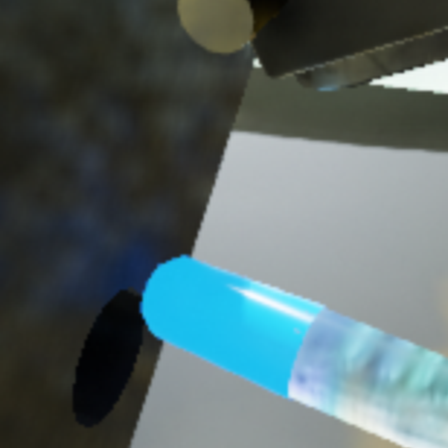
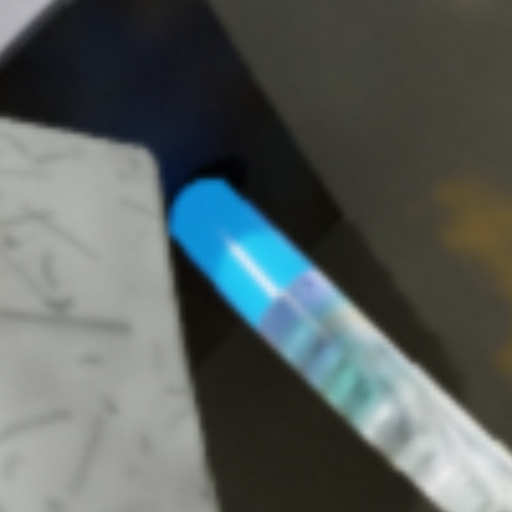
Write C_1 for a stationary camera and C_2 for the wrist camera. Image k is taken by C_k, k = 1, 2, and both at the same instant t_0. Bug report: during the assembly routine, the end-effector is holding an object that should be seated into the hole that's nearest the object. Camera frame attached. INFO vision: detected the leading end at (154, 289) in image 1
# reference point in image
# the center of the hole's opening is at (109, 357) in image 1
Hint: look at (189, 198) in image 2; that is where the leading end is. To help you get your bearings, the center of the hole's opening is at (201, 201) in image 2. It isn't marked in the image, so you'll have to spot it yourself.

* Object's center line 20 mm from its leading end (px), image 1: (361, 375)
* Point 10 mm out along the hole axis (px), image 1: (209, 395)
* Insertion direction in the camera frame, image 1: [-0.91, -0.27, 0.32]
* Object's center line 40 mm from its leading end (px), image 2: (475, 479)
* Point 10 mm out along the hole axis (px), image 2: (257, 265)
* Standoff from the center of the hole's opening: 2.2 mm
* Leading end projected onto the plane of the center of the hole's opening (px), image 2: (177, 183)
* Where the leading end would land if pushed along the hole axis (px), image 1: (133, 281)
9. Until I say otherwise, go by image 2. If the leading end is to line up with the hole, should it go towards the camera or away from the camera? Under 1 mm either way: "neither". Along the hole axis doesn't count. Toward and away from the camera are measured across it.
Away
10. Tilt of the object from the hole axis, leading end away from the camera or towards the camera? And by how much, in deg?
Towards, 3°
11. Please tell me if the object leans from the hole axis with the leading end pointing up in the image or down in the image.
Down
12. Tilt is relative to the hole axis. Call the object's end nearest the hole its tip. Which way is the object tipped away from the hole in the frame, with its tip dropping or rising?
dropping
